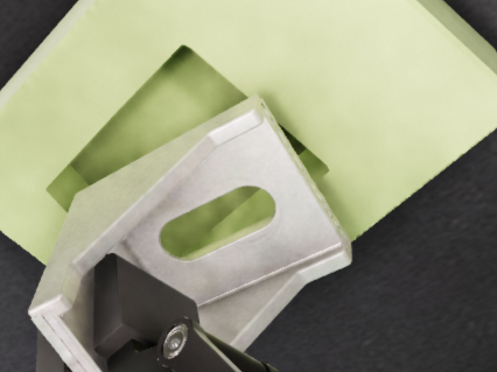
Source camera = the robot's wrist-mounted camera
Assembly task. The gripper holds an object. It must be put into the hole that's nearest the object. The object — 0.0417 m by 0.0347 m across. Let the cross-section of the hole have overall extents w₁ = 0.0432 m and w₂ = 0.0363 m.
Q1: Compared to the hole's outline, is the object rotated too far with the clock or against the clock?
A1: with

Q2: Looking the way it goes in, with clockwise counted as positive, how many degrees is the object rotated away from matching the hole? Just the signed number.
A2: +16

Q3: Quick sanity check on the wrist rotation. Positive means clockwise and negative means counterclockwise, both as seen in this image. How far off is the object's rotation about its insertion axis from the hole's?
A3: 16°

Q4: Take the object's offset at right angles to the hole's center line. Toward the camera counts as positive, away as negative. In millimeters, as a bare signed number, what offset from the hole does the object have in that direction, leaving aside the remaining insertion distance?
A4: -4

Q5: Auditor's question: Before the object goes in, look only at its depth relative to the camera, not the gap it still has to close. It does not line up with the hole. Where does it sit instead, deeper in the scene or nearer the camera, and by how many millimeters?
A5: Deeper in the scene, 4 mm

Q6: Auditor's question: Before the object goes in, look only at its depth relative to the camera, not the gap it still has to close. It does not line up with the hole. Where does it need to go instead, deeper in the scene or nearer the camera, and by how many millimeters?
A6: Nearer the camera, 4 mm

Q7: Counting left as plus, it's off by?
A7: -6 mm

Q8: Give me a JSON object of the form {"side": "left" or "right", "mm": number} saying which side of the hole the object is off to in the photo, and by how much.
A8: {"side": "right", "mm": 6}

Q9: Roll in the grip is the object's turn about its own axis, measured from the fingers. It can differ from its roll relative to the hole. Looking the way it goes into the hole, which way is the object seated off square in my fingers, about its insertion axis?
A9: Clockwise

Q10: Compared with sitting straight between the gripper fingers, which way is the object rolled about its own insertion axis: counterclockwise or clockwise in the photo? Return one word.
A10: clockwise
